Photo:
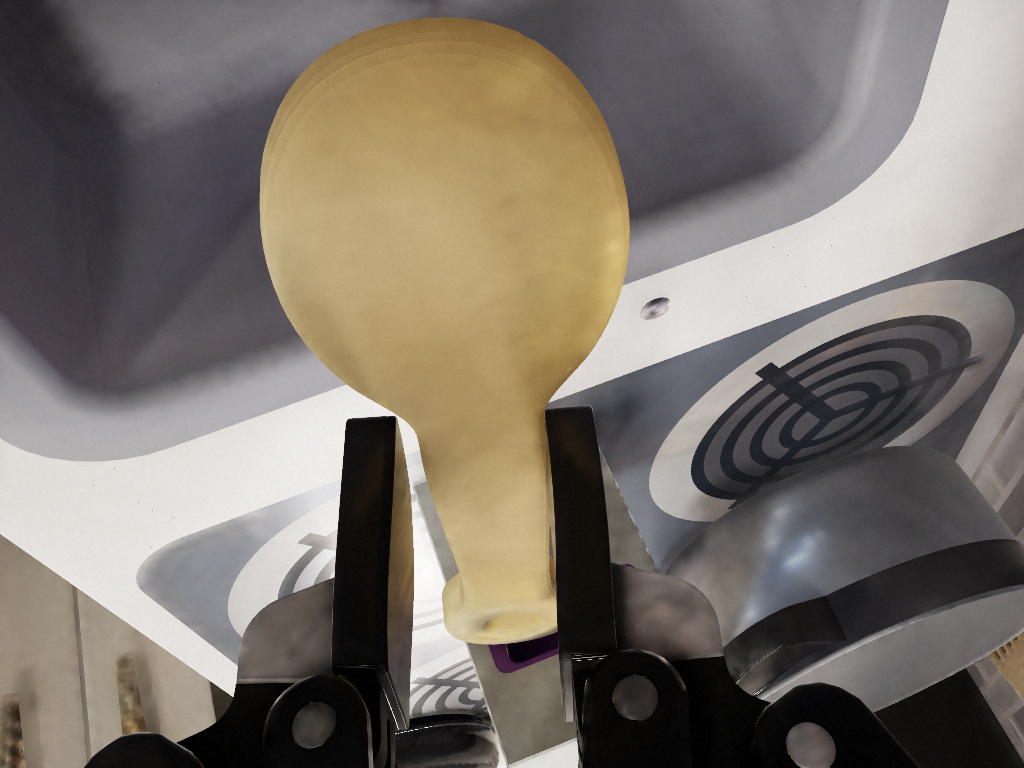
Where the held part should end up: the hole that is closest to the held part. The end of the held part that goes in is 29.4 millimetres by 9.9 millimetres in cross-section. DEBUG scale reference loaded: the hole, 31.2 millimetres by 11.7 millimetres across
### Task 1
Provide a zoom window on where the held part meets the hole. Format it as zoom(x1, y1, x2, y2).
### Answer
zoom(370, 368, 770, 768)
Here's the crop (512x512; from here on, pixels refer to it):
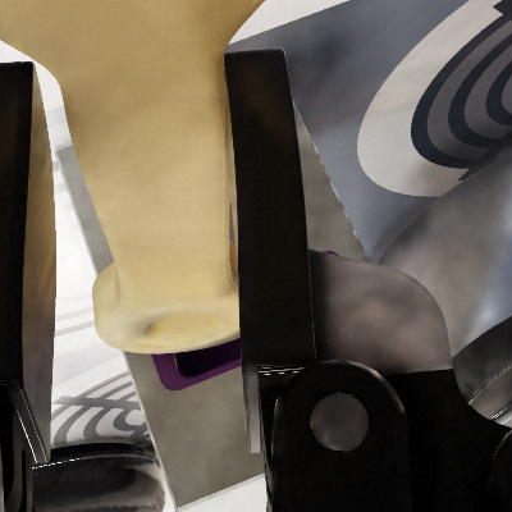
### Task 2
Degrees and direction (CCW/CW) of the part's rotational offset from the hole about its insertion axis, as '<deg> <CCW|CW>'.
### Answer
12 CW
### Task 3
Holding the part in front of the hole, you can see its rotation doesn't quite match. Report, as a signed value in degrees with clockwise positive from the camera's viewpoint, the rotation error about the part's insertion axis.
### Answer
+12 degrees
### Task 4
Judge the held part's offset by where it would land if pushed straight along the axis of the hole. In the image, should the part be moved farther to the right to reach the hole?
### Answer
Yes
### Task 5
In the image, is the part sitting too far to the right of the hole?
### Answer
No
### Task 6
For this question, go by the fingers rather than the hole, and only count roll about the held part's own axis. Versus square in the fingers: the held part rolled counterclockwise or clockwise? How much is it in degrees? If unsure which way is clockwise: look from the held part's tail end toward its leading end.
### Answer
Counterclockwise, 4°
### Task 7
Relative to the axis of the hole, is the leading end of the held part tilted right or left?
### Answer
Left
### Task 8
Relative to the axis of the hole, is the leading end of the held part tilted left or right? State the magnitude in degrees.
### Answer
Left, 4°
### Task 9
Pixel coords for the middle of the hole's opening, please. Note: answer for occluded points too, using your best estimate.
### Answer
[252, 318]
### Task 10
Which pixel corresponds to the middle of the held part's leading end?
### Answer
[185, 327]
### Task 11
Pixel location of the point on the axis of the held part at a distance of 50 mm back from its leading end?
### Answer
[168, 211]
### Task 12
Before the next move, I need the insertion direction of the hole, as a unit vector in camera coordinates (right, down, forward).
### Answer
[0.12, 0.53, 0.84]
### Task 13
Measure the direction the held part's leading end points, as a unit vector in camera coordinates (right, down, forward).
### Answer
[0.05, 0.54, 0.84]
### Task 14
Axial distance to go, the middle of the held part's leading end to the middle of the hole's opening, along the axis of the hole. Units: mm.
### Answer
1.8 mm
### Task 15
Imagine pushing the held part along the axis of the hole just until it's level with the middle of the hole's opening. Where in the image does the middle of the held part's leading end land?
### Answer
[186, 331]
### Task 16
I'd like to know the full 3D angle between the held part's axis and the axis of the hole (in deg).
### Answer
4°
